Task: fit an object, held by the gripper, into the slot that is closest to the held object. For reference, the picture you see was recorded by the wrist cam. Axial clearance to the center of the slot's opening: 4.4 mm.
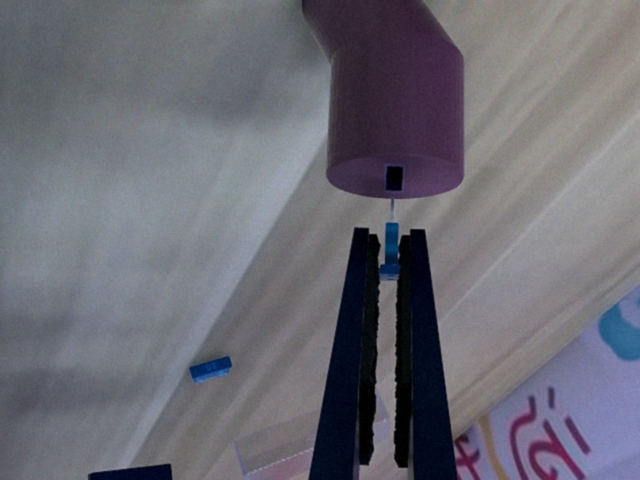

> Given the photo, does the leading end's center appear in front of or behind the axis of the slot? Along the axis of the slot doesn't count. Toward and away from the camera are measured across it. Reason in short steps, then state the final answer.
Leading end at (392, 201), slot at (394, 179)
Gap along the axis ≈ 4.4 mm
Pushed straight in, it lands at (392, 184)
Its miss has a component of 5.8 px away from the viewer
Scale that way ≈ 1.28 px/mm
Offset = 5.8 / 1.28 = 4.5 mm
Answer: behind
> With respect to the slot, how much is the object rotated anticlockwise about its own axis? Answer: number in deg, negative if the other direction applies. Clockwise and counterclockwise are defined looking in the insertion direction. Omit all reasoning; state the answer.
-1
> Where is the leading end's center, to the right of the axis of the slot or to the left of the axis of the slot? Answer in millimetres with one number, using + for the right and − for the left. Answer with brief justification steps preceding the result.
Leading end at (392, 201), slot at (394, 179)
Gap along the axis ≈ 4.4 mm
Pushed straight in, it lands at (392, 184)
Its miss has a component of 1.3 px to the left
Scale that way ≈ 4.08 px/mm
Offset = 1.3 / 4.08 = 0.3 mm
Answer: -0.3
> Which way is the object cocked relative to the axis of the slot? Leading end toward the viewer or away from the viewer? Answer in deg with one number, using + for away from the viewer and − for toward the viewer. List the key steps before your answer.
Leading end at (392, 201)
10 mm back along its center line: (391, 241)
If it were straight, that would be at (391, 240)
The difference has a component of 0.9 px away from the viewer
At about 0.96 px/mm, that's 0.9 / 0.96 = 0.9 mm
Its rear end leans asin(0.9 / 10) = 5° that way, so its leading end points toward the viewer
Answer: -5
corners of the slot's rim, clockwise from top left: (385, 166), (403, 166), (401, 190), (386, 190)
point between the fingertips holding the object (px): (388, 272)
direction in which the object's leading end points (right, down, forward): [0.04, -0.99, 0.14]
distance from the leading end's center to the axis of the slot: 4.6 mm
